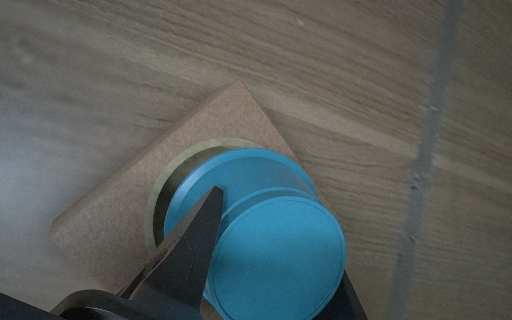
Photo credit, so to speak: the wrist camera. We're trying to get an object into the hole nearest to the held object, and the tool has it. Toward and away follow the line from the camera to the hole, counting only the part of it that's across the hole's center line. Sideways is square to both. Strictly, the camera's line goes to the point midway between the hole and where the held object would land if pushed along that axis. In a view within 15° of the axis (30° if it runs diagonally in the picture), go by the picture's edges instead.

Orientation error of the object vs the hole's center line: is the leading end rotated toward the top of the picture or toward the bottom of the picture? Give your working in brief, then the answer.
Leading end at (246, 227)
30 mm back along its center line: (269, 253)
If it were straight, that would be at (276, 241)
The difference has a component of 14.5 px toward the bottom of the picture
At about 2.57 px/mm, that's 14.5 / 2.57 = 5.6 mm
Its rear end leans asin(5.6 / 30) = 11° that way, so its leading end points toward the top of the picture
Answer: Up
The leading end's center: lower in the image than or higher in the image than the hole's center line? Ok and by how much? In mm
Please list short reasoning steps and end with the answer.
Leading end at (246, 227), hole at (228, 219)
Gap along the axis ≈ 26.3 mm
Pushed straight in, it lands at (226, 217)
Its miss has a component of 0.6 px toward the top of the picture
Scale that way ≈ 1.92 px/mm
Offset = 0.6 / 1.92 = 0.3 mm
Answer: 0.3 mm higher
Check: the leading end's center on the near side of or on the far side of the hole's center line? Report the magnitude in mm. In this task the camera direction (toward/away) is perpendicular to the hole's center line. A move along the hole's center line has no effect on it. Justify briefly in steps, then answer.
Leading end at (246, 227), hole at (228, 219)
Gap along the axis ≈ 26.3 mm
Pushed straight in, it lands at (226, 217)
Its miss has a component of 2.5 px to the near side
Scale that way ≈ 1.74 px/mm
Offset = 2.5 / 1.74 = 1.4 mm
Answer: 1.4 mm to the near side
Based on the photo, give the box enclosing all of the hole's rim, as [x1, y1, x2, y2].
[152, 145, 292, 293]
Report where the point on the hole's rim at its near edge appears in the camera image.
(161, 188)
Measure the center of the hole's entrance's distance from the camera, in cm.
20.7 cm
